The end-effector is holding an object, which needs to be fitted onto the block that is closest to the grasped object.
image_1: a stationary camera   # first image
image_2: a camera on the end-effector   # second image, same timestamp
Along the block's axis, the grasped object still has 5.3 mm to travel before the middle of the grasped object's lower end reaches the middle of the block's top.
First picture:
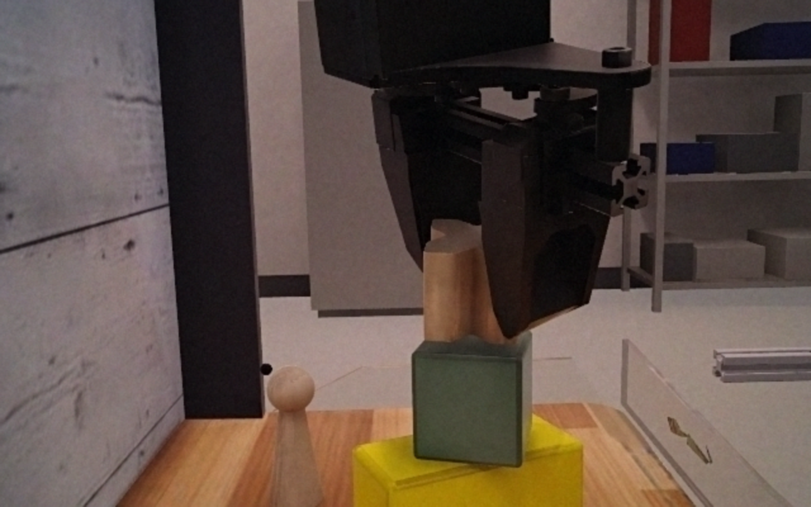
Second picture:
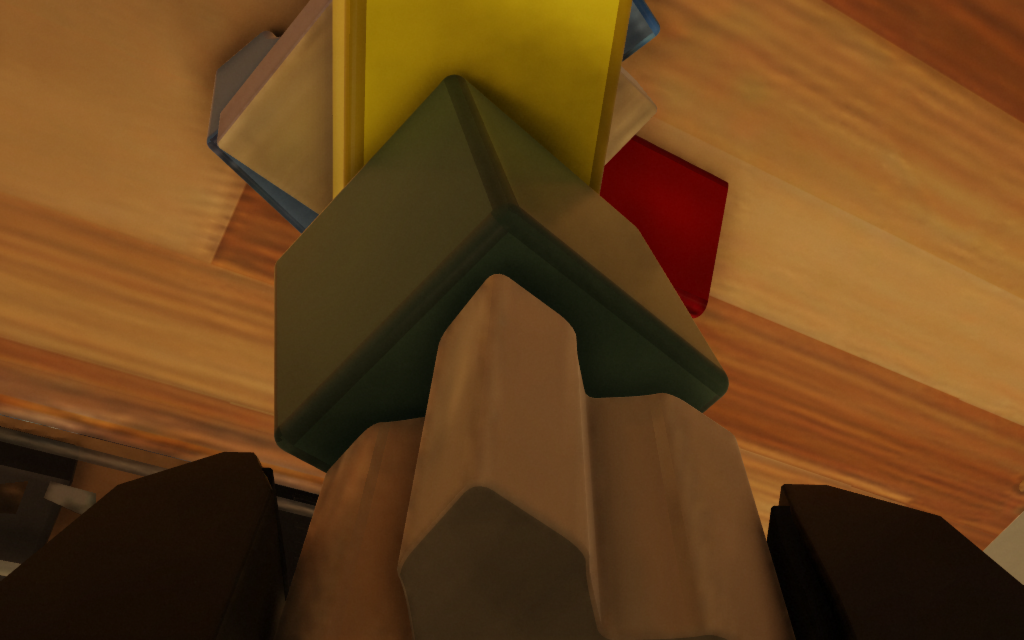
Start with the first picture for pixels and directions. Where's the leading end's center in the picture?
[473, 321]

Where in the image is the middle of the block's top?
[474, 339]

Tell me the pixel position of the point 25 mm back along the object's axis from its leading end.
[475, 236]

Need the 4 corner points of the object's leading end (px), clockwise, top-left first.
[432, 299], [518, 303], [519, 346], [423, 341]

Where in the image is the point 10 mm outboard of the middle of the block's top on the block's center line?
[474, 304]

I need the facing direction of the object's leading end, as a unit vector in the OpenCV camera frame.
[0.02, 0.92, 0.39]

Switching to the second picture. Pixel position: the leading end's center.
[525, 458]

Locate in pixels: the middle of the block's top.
[512, 419]

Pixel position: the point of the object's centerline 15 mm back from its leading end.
[522, 590]

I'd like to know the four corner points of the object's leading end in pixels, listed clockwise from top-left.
[495, 266], [742, 437], [550, 616], [317, 479]

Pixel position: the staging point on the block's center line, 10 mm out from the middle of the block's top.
[536, 502]

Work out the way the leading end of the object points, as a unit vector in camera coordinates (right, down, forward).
[0.03, -0.47, 0.88]

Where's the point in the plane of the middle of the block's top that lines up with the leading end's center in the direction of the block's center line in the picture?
[513, 417]

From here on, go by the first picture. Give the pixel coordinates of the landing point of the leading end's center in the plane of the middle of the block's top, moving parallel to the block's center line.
[473, 339]

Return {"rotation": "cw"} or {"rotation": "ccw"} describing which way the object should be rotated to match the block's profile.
{"rotation": "cw"}

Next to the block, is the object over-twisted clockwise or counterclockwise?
counterclockwise

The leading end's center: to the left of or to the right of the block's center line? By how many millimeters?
0 mm

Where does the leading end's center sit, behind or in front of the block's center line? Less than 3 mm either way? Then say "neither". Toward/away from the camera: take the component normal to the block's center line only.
neither

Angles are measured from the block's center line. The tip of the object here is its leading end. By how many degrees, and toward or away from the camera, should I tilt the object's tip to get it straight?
14 degrees, toward the camera.

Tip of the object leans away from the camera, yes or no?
Yes

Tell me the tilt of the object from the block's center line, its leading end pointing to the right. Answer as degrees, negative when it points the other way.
-2

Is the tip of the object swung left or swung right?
It's swung left.

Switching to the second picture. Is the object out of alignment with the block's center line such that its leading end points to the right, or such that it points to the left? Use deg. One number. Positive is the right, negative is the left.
+11

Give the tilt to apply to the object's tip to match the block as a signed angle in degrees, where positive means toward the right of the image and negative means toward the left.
-11°

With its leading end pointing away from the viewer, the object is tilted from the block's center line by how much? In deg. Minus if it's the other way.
+9

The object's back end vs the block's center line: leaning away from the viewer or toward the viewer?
toward

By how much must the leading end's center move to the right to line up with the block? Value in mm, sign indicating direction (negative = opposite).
0
